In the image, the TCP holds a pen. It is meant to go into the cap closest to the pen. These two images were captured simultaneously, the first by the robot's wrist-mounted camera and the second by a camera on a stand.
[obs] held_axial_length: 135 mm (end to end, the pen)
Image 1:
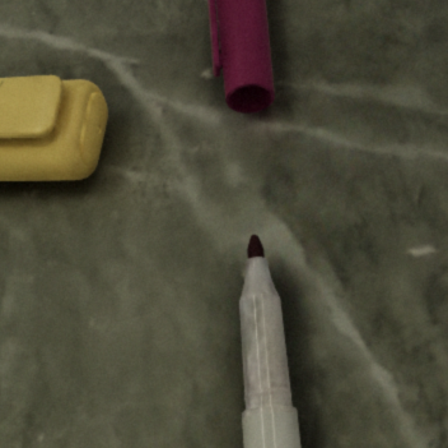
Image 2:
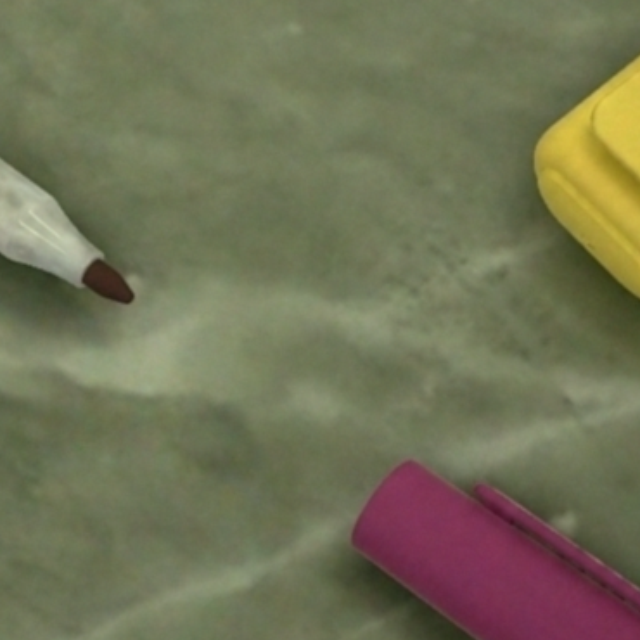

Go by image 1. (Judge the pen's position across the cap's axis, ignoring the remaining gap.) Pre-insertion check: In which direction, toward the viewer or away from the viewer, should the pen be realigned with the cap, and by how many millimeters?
Away from the viewer, 1.7 mm
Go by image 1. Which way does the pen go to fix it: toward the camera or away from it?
Away from the camera, 1.7 mm.
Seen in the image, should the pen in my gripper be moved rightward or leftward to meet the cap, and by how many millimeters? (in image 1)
Rightward, 1.8 mm
